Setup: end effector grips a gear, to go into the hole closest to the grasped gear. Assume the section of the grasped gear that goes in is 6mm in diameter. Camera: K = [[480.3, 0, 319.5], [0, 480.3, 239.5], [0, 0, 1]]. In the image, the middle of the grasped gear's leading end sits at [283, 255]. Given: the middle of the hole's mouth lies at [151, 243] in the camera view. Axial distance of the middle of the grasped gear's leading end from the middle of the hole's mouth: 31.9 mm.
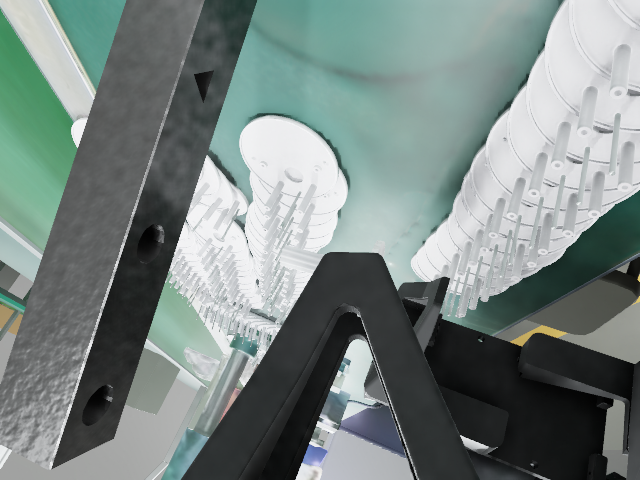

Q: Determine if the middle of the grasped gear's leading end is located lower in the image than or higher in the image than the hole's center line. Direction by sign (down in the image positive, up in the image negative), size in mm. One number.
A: -9.0

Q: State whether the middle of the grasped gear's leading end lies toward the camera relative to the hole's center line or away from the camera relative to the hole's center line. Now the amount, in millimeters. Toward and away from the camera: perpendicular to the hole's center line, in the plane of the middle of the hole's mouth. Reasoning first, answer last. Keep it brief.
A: Leading end at [283, 255], hole at [151, 243]
Gap along the axis ≈ 31.9 mm
Pushed straight in, it lands at [186, 221]
Its miss has a component of 24.9 px away from the camera
Scale that way ≈ 1.93 px/mm
Offset = 24.9 / 1.93 = 12.9 mm
=> away, 12.9 mm

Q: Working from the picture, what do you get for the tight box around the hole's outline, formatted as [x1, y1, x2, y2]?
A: [137, 223, 164, 263]

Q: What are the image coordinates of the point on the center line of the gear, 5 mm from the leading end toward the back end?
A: [300, 259]

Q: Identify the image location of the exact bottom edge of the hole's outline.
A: [143, 263]

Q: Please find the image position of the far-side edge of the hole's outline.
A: [162, 246]

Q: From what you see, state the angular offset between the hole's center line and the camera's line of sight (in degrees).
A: 57°

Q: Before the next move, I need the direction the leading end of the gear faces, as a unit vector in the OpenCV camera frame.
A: [-0.94, -0.24, 0.25]

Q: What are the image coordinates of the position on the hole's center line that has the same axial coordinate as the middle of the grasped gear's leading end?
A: [257, 282]

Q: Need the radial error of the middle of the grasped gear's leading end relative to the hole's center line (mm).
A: 15.7 mm

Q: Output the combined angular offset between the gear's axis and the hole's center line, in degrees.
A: 3°
